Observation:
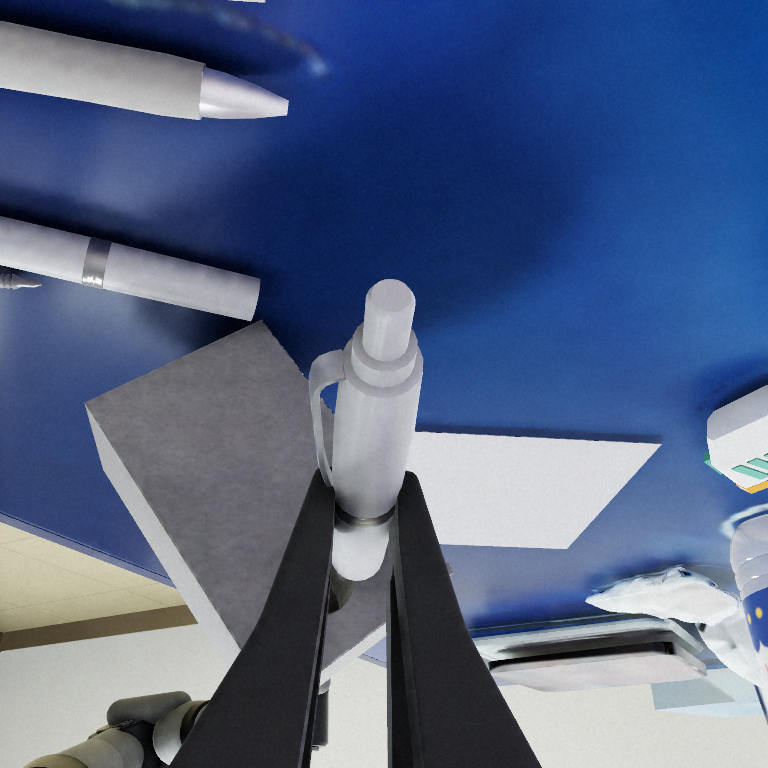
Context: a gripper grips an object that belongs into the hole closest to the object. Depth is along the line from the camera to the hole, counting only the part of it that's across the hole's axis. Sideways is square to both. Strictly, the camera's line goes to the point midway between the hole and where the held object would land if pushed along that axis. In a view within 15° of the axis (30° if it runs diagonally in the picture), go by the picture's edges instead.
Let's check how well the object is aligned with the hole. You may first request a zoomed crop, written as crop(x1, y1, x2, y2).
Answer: crop(240, 450, 430, 640)
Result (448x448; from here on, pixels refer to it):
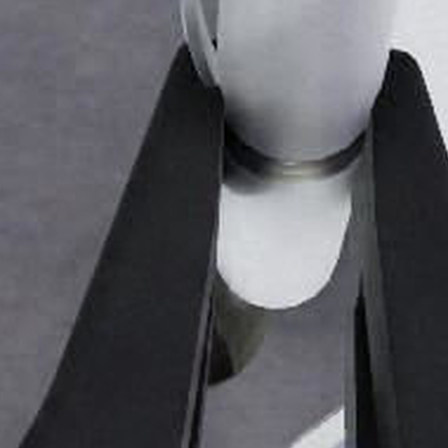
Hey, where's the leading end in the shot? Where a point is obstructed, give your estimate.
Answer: x=276, y=245
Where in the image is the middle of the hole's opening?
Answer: x=193, y=310
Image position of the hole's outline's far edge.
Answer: x=226, y=243
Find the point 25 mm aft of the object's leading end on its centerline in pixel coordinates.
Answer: x=285, y=158
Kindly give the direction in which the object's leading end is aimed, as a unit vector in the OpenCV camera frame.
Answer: [-0.06, 0.47, 0.88]
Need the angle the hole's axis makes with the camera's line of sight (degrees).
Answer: 17.7
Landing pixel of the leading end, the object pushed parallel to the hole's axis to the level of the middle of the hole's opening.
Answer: x=241, y=311
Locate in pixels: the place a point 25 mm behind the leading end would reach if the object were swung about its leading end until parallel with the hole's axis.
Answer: x=329, y=145
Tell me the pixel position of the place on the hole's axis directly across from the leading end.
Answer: x=223, y=244
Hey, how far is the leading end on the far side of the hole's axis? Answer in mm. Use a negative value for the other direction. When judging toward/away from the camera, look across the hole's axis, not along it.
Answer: 2.1
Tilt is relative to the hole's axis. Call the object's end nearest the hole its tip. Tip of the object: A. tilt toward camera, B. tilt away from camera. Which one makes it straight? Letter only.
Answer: A
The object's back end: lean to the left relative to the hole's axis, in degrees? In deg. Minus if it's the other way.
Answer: 6.1
